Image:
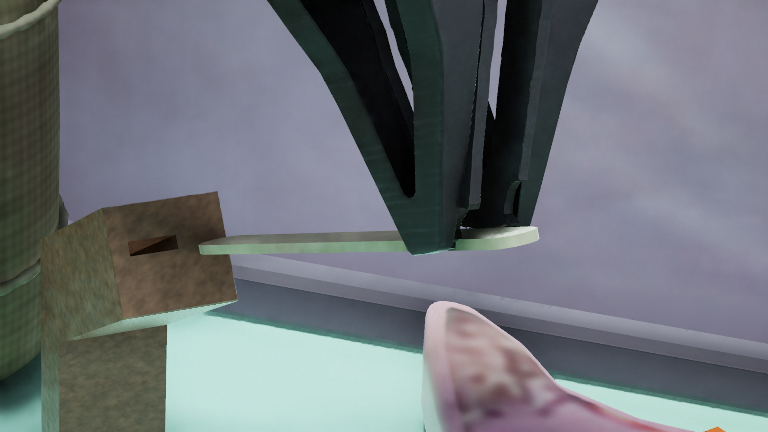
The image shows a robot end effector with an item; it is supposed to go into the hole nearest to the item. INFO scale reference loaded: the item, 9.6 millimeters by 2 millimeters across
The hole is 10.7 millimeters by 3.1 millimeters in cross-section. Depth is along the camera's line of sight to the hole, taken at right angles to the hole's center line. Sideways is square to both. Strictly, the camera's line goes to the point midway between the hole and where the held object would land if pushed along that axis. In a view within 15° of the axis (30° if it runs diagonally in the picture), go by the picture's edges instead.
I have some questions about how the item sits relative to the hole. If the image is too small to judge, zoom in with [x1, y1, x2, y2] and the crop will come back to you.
[90, 120, 320, 350]
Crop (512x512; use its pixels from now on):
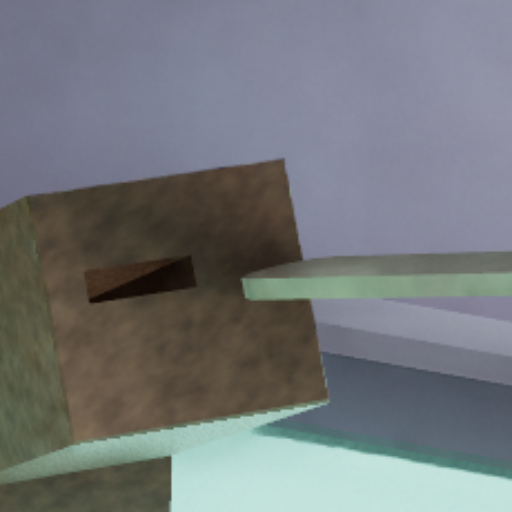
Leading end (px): [269, 278]
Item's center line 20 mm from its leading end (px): [374, 276]
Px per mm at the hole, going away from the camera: 10.1
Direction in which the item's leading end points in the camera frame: [-0.54, 0.02, 0.84]
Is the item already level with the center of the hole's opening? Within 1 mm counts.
Yes
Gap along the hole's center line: 0.5 mm
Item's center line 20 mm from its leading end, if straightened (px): [342, 248]
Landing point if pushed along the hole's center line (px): [267, 279]
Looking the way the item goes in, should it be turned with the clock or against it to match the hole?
With it
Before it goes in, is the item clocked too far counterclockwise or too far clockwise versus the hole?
counterclockwise
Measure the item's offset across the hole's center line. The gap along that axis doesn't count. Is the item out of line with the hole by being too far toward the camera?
No
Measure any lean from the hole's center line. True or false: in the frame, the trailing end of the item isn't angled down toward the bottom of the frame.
False
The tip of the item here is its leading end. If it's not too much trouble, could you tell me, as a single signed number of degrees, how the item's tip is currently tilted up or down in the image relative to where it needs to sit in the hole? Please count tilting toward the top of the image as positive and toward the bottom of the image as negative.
+10°
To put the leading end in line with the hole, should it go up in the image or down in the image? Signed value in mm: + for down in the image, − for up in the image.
-4.7
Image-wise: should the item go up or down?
Up
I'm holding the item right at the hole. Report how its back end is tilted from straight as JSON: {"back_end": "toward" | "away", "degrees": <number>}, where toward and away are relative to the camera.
{"back_end": "away", "degrees": 6}
